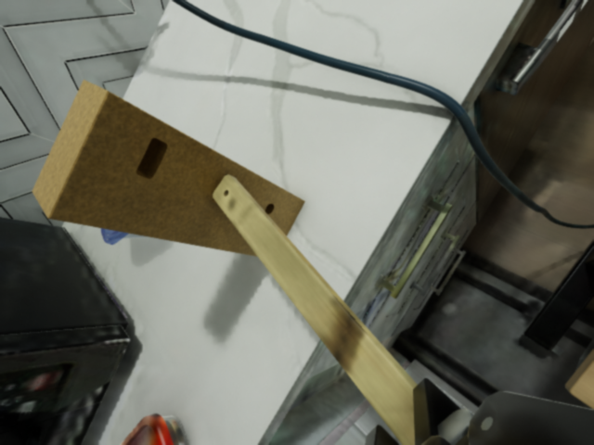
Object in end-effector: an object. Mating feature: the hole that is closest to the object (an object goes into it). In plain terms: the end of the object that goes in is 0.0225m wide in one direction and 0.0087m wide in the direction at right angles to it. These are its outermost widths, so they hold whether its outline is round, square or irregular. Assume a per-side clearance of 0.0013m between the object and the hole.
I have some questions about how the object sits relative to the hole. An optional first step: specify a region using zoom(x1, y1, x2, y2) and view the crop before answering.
zoom(150, 120, 290, 260)
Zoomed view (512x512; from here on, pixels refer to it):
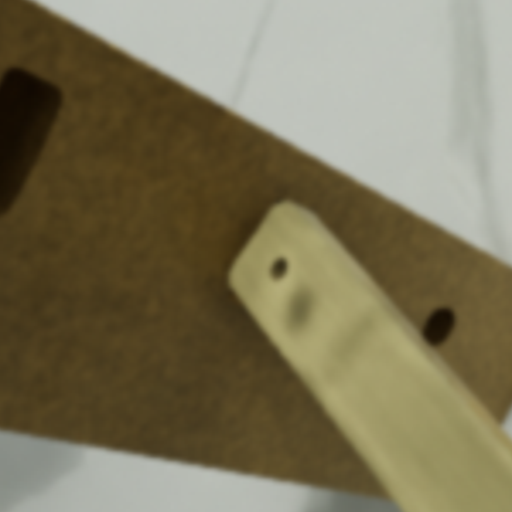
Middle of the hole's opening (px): (271, 255)
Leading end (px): (265, 240)
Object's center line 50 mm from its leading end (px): (378, 377)
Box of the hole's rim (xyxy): [229, 199, 310, 309]
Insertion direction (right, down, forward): [-0.72, -0.42, 0.55]
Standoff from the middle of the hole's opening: 2.5 mm
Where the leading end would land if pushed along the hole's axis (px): (258, 236)
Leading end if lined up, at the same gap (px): (278, 259)

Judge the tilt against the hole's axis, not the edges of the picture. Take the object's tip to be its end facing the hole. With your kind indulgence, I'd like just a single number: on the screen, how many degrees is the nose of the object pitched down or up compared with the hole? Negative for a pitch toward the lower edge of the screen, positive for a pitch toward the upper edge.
+13°

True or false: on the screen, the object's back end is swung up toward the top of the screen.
False

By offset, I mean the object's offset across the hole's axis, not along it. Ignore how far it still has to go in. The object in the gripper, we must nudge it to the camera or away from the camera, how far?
Away from the camera, 5.7 mm.

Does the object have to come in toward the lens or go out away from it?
out

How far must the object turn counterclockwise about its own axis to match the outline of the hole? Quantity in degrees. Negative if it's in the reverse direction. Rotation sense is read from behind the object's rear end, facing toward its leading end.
0

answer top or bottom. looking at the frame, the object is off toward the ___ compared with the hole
top

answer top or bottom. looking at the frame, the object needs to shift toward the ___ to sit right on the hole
bottom

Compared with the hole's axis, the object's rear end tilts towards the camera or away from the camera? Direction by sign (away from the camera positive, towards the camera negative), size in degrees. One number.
-3
